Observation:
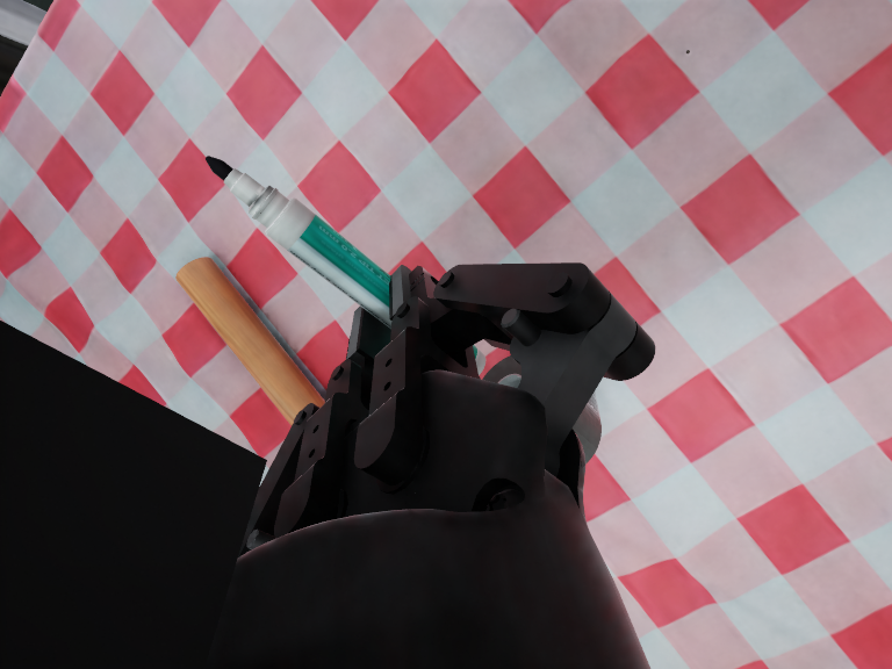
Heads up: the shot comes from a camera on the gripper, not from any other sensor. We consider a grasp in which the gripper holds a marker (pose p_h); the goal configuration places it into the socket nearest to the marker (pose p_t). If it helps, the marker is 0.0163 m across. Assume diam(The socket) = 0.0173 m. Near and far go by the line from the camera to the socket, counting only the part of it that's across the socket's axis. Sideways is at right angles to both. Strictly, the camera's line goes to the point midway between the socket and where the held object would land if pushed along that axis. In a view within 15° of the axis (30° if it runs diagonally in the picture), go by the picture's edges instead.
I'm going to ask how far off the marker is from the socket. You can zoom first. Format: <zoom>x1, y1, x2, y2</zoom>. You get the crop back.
<zoom>420, 320, 540, 440</zoom>
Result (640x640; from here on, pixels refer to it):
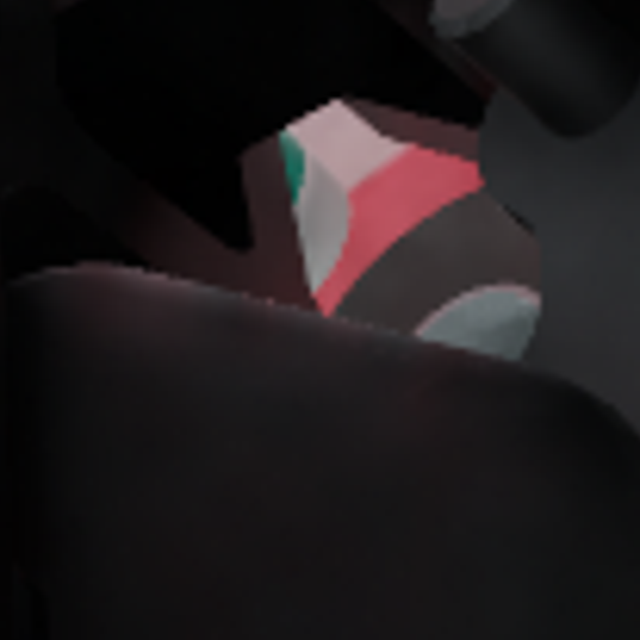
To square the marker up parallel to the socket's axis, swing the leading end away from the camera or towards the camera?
Away
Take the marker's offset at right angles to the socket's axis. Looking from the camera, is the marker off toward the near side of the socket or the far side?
Far side
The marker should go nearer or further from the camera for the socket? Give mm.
Nearer, 2 mm.
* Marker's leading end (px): x=287, y=257
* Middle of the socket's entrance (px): x=466, y=380
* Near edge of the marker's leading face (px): x=327, y=290
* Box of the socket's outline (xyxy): [386, 293, 550, 471]
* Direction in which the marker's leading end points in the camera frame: [0.70, 0.56, 0.45]
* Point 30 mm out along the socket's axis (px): x=241, y=194
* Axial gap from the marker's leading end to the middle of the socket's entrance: 21 mm
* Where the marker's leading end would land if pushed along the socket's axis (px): x=444, y=385
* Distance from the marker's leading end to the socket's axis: 2 mm
